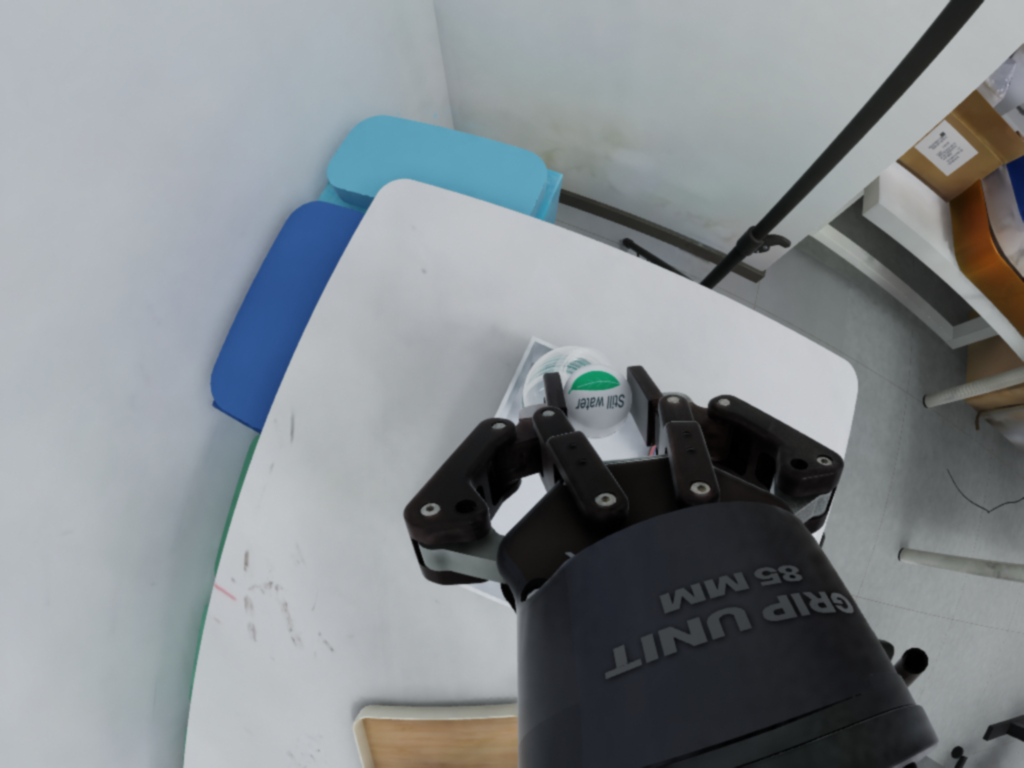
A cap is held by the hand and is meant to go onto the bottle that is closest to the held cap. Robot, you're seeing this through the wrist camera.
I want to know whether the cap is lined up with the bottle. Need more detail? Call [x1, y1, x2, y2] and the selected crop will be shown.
[510, 300, 700, 490]
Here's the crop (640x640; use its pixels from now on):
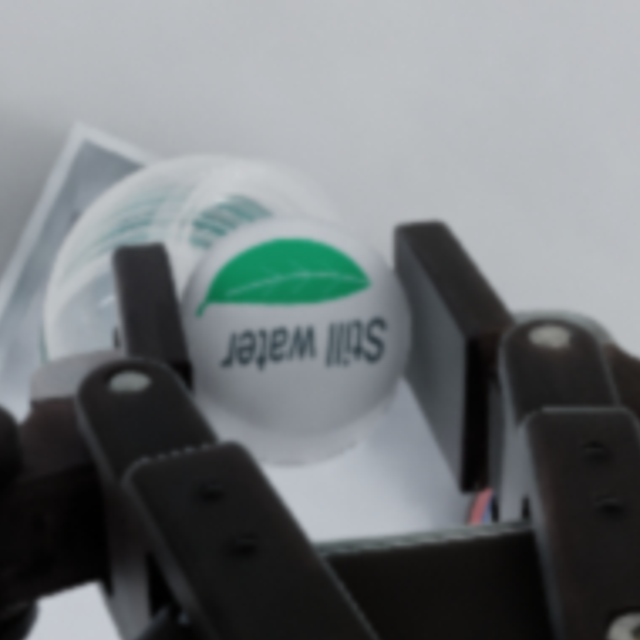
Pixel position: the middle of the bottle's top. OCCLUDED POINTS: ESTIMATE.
(261,241)
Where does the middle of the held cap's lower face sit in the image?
(285,358)
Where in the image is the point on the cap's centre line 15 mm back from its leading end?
(296,322)
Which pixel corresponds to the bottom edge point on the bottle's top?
(263,327)
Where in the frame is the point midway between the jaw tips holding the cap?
(282,301)
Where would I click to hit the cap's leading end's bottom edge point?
(290,469)
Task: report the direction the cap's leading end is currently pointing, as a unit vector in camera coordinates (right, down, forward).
[0.08, 0.37, 0.93]
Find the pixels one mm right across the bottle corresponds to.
6.6
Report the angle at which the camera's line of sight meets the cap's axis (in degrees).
19 degrees
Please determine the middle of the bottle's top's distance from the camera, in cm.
22.5 cm
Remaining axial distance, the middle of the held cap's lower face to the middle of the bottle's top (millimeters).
Hard to tell when looking along the axis: roughly 0 to 11 mm. A look from the side would help.
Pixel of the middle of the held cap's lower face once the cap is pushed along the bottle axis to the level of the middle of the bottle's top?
(275,364)
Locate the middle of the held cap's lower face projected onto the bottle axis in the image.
(270,230)
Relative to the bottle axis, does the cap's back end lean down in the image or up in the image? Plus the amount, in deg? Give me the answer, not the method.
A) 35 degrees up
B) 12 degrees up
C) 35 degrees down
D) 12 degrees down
B
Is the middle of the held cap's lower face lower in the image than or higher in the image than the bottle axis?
Lower
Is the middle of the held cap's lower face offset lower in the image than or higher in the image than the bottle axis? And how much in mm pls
Lower, 18 mm
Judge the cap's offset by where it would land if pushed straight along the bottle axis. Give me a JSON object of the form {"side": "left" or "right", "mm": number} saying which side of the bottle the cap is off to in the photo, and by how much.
{"side": "right", "mm": 2}
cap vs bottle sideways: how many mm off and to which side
2 mm, right
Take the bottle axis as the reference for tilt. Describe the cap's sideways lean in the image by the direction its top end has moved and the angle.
Left, 5°
